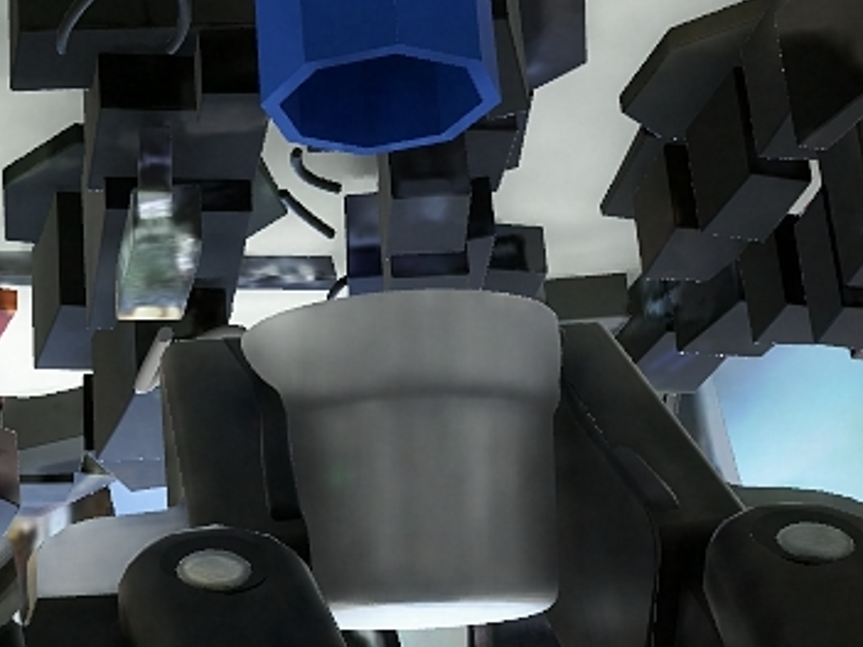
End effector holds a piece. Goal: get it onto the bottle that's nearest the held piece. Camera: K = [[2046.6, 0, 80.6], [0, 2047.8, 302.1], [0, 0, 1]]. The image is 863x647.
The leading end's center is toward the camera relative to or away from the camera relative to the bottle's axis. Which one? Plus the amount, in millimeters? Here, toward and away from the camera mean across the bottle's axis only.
Toward, 0.1 mm

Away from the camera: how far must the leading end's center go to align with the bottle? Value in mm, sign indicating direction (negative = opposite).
0.1

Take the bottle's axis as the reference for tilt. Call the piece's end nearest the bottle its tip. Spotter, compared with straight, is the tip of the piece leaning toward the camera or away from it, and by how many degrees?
Toward the camera, 7°

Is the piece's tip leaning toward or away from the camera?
It's leaning toward the camera.
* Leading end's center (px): (397, 330)
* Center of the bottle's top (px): (381, 102)
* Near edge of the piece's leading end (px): (393, 289)
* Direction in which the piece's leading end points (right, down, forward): [-0.04, -0.96, 0.26]
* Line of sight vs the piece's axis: 76°
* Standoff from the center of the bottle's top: 20.6 mm
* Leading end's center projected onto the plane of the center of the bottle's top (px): (379, 102)
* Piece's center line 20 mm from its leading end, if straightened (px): (416, 571)
